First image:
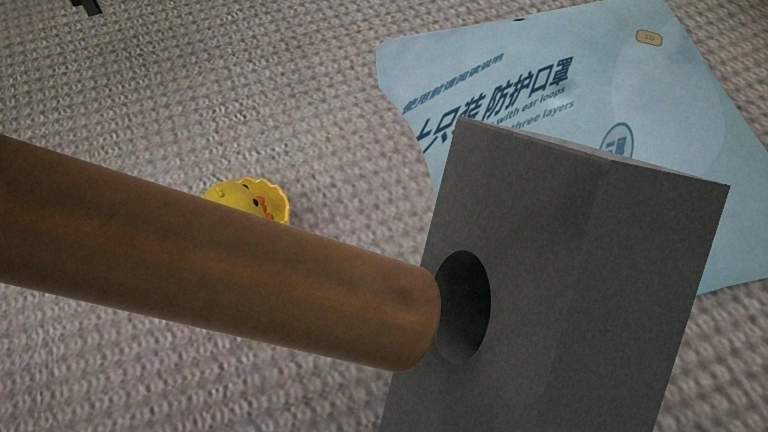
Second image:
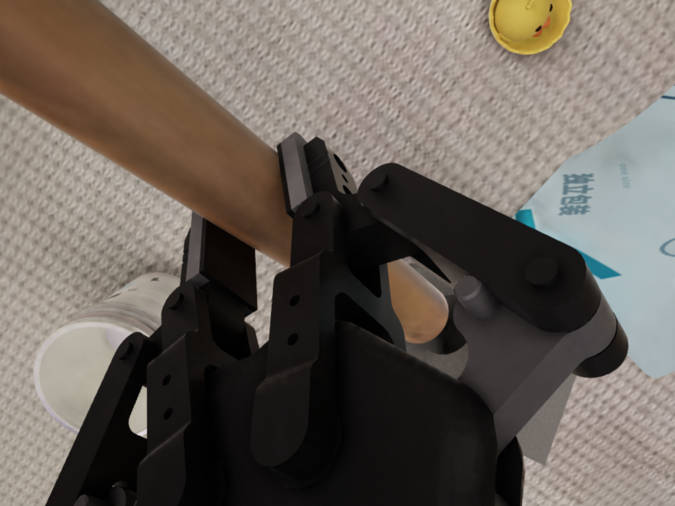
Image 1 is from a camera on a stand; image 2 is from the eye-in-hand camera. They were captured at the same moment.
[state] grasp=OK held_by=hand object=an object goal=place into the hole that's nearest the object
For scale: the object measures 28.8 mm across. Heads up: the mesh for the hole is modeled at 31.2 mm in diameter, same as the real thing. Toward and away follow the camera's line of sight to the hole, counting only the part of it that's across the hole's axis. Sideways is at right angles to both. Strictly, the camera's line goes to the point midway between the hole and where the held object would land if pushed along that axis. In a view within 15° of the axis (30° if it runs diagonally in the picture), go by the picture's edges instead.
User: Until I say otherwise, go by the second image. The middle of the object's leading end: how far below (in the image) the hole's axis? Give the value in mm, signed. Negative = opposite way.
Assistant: 3.5

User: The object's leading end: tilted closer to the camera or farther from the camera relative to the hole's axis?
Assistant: Farther

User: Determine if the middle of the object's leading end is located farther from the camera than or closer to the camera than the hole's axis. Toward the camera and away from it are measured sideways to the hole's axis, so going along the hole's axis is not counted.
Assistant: Farther

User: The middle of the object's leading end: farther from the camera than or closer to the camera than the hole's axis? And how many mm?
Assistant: 3.5 mm farther
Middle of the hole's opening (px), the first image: (457, 305)
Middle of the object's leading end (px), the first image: (409, 319)
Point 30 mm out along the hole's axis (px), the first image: (361, 297)
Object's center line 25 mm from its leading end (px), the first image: (330, 298)
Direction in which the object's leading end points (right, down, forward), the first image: [0.81, 0.28, 0.51]
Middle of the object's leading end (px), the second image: (421, 314)
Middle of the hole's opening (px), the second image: (446, 324)
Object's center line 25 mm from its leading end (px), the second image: (398, 298)
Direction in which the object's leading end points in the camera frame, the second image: [0.52, 0.38, 0.76]
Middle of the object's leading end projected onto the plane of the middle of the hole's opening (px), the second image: (437, 326)
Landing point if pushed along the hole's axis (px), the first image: (458, 323)

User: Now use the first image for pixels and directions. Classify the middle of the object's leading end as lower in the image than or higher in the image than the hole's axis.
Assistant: Lower
